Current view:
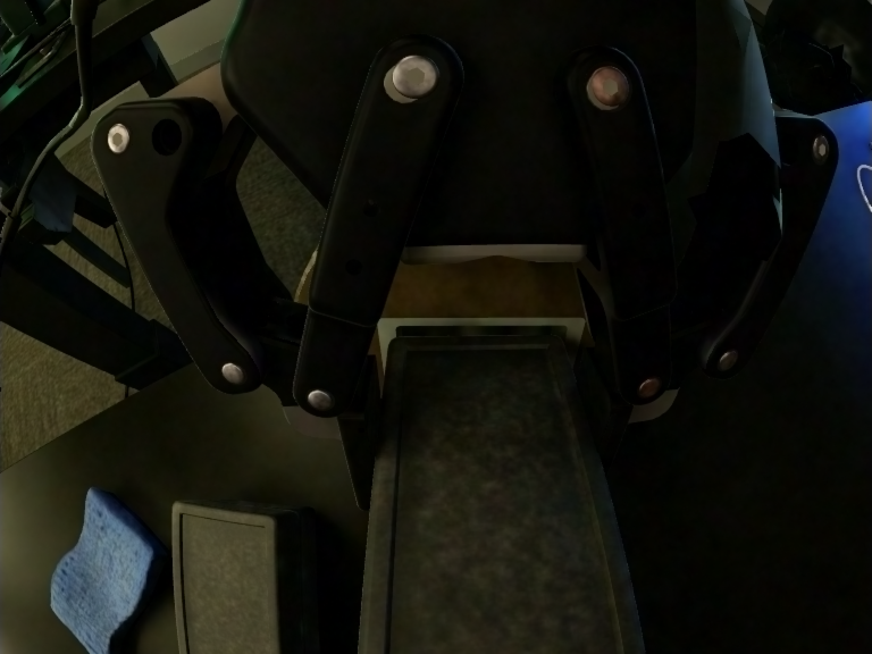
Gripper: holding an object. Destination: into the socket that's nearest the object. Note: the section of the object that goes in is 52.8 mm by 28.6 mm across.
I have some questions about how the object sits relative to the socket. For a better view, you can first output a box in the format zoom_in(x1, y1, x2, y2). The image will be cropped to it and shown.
zoom_in(190, 124, 720, 654)
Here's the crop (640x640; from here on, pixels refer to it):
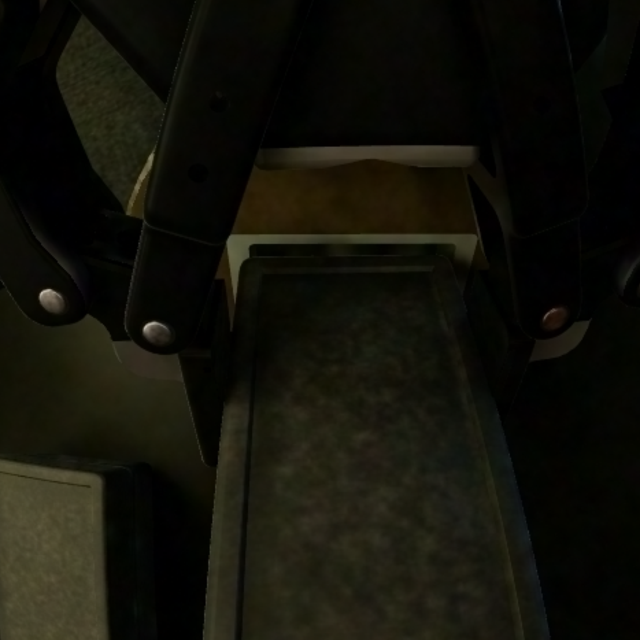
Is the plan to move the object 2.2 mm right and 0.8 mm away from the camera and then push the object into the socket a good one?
Yes. It's already straight, so go ahead.
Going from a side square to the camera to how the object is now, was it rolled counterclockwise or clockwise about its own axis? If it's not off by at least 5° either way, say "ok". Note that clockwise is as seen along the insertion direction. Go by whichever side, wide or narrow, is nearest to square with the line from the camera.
Clockwise
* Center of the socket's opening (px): [351, 286]
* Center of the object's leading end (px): [344, 293]
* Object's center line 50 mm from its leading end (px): [360, 465]
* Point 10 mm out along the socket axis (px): [354, 312]
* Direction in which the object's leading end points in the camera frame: [0.00, -0.63, 0.78]
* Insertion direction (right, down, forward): [0.01, -0.63, 0.78]
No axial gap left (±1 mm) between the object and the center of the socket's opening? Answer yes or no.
No
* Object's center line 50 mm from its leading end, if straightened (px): [357, 465]
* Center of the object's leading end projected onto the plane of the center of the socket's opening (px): [343, 284]
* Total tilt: 1°
